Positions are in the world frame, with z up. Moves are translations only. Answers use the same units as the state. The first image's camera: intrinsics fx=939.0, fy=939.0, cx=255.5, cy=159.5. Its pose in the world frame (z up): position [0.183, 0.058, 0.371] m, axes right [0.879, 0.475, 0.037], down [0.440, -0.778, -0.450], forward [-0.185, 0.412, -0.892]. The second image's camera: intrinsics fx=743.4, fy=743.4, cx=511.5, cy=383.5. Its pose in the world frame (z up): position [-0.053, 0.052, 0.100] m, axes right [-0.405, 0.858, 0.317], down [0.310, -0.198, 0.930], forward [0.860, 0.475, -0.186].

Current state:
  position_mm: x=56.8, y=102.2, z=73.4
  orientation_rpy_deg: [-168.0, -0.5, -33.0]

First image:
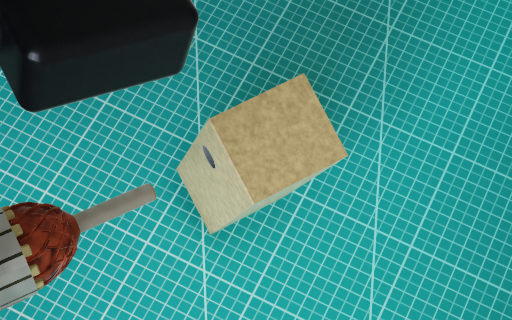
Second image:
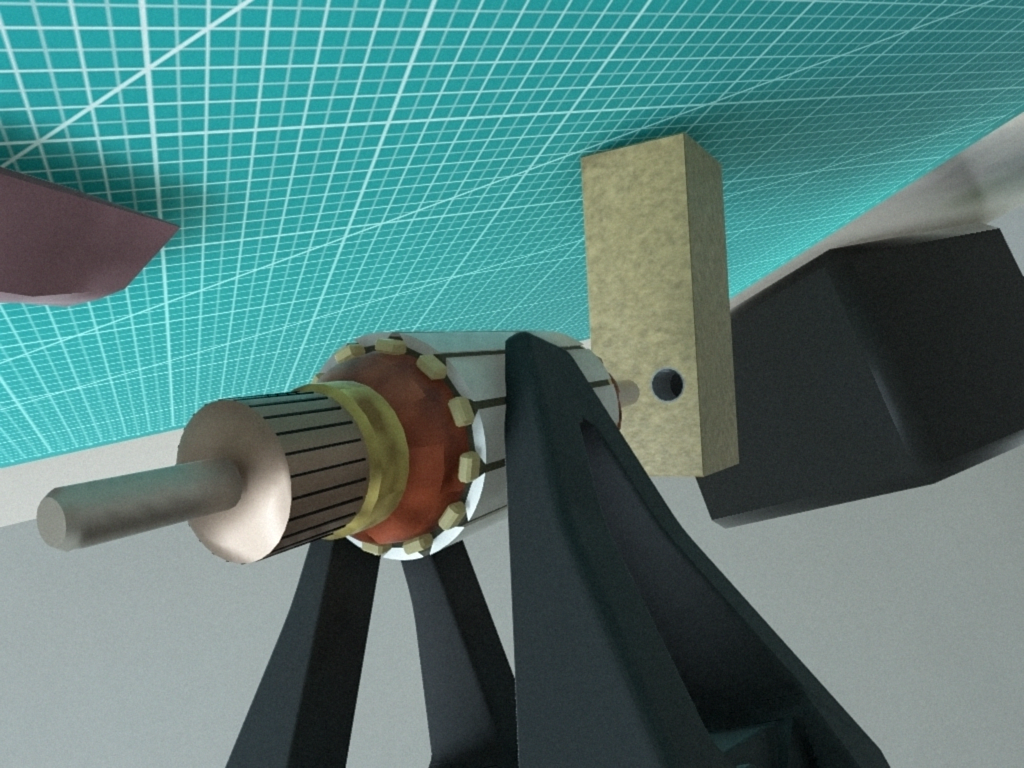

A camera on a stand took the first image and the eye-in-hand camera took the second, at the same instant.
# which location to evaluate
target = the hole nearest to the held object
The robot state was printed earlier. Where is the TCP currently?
x=56.8, y=102.2, z=73.4

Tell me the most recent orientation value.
[-168.0, -0.5, -33.0]
